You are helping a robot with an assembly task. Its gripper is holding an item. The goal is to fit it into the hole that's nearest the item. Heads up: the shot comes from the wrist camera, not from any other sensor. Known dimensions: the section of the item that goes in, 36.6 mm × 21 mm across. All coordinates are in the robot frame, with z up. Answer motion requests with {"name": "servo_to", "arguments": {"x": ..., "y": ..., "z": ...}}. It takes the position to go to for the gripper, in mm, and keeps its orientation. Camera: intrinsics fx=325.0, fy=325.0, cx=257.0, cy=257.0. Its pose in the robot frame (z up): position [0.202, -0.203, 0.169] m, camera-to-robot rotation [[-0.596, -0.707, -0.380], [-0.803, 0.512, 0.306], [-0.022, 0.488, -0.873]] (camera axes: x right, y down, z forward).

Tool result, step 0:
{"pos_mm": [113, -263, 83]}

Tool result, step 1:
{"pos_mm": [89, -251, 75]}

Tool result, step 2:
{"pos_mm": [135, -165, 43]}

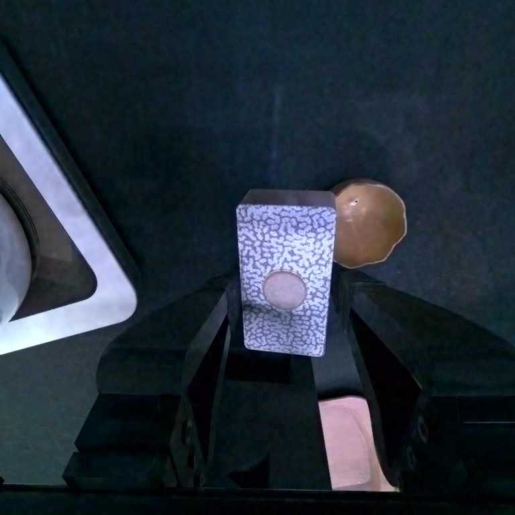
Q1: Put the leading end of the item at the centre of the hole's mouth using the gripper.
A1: {"name": "servo_to", "arguments": {"x": 128, "y": -143, "z": 42}}
